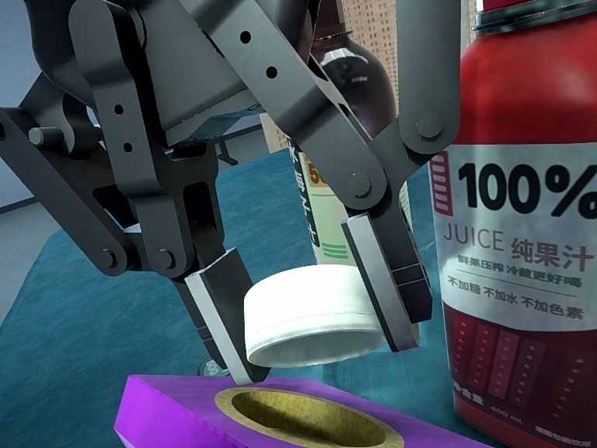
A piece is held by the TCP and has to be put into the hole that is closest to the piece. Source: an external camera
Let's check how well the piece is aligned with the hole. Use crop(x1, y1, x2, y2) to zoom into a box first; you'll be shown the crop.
crop(160, 178, 430, 448)
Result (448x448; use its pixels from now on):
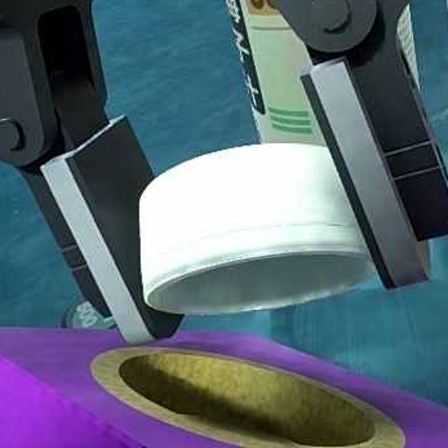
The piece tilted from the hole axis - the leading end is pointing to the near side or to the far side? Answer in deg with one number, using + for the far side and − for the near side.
-18
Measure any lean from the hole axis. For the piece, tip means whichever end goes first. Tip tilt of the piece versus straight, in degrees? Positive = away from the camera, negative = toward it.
-18°
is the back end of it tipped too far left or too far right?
left
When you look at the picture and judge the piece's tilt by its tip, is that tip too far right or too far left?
The tip is too far right.
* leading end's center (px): (265, 287)
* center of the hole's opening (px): (245, 393)
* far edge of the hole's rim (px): (250, 365)
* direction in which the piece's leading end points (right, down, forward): [0.13, 0.85, -0.51]
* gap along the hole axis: 0.017 m
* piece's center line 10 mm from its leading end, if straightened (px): (277, 227)
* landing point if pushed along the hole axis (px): (245, 393)
